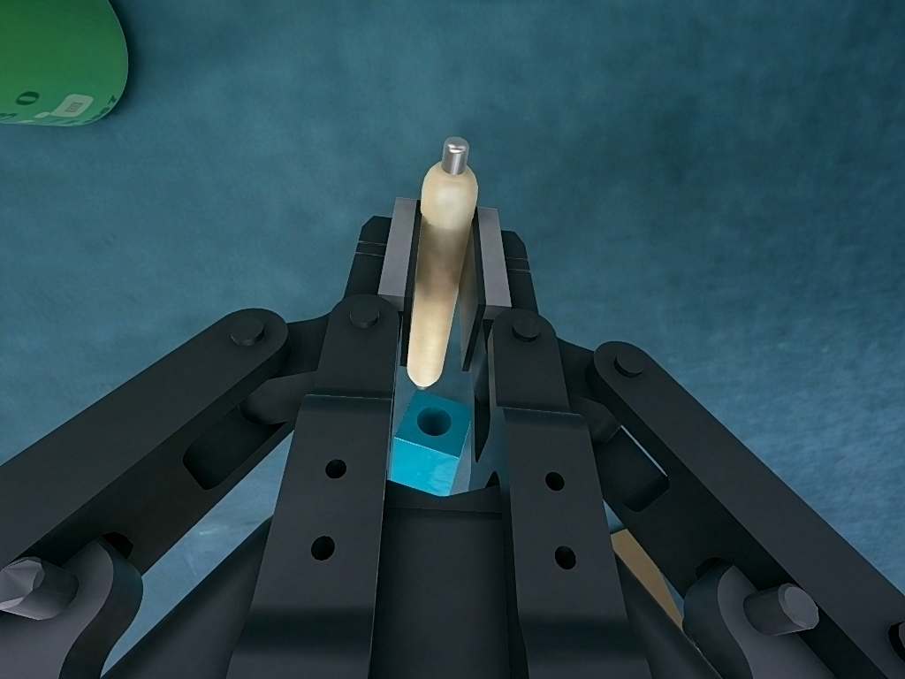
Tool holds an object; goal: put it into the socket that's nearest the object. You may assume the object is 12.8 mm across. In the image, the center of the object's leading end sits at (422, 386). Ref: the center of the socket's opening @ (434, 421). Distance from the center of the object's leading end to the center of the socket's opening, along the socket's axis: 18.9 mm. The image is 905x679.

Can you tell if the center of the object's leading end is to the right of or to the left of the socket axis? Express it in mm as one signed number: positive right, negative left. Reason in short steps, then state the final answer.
Leading end at (422, 386), socket at (434, 421)
Gap along the axis ≈ 18.9 mm
Pushed straight in, it lands at (417, 415)
Its miss has a component of 16.9 px left
Scale that way ≈ 2.4 px/mm
Offset = 16.9 / 2.4 = 7.0 mm
Answer: -7.0

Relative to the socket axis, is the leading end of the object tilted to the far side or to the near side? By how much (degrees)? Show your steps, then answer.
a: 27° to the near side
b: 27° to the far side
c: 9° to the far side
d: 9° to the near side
Leading end at (422, 386)
50 mm back along its center line: (434, 299)
If it were straight, that would be at (436, 282)
The difference has a component of 15.9 px to the near side
At about 2.01 px/mm, that's 15.9 / 2.01 = 7.9 mm
Its rear end leans asin(7.9 / 50) = 9° that way, so its leading end points to the far side
Answer: c

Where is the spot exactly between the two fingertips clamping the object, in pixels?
(442, 250)

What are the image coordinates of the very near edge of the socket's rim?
(432, 435)

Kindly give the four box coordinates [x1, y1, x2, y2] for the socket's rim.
[416, 407, 451, 435]

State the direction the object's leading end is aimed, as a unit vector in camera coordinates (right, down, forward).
[-0.13, 0.60, 0.79]

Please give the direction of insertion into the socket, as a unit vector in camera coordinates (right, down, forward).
[-0.14, 0.72, 0.68]

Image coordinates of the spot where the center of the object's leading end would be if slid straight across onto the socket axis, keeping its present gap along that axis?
(439, 392)
